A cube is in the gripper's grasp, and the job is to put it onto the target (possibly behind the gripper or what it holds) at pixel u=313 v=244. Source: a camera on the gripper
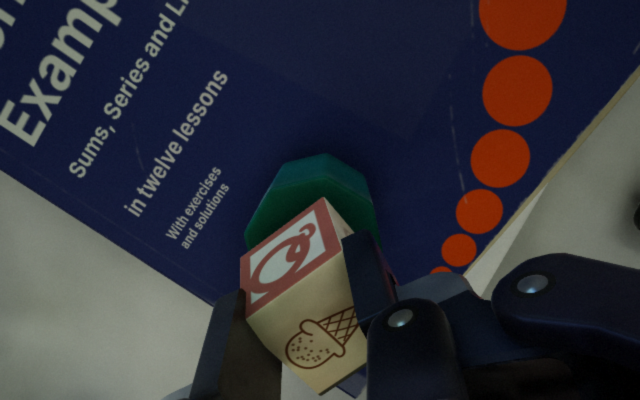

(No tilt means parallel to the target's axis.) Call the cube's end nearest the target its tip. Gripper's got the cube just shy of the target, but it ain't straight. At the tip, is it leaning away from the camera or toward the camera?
Toward
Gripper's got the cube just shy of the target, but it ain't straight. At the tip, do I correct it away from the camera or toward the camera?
Away
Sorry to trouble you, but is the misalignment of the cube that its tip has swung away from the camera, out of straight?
No
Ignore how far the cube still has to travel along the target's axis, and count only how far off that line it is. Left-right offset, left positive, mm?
-0.9 mm
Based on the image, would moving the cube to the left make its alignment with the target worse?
No
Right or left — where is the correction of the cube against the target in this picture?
Left
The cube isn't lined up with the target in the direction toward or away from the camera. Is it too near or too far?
Too far
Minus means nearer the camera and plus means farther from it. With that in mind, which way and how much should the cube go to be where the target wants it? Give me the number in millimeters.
-4.1 mm
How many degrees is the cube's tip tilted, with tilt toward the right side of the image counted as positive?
-10°
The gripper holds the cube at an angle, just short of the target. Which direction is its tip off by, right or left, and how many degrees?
Left, 10 degrees
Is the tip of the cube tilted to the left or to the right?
The tip is tilted to the left.
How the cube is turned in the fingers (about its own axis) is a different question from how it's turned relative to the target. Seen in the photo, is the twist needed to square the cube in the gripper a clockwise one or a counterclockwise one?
It's a clockwise twist.
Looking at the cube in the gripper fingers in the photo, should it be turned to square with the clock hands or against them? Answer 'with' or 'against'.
with
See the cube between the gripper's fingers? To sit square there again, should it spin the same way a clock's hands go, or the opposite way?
It should spin the same way as a clock's hands, by 11°.
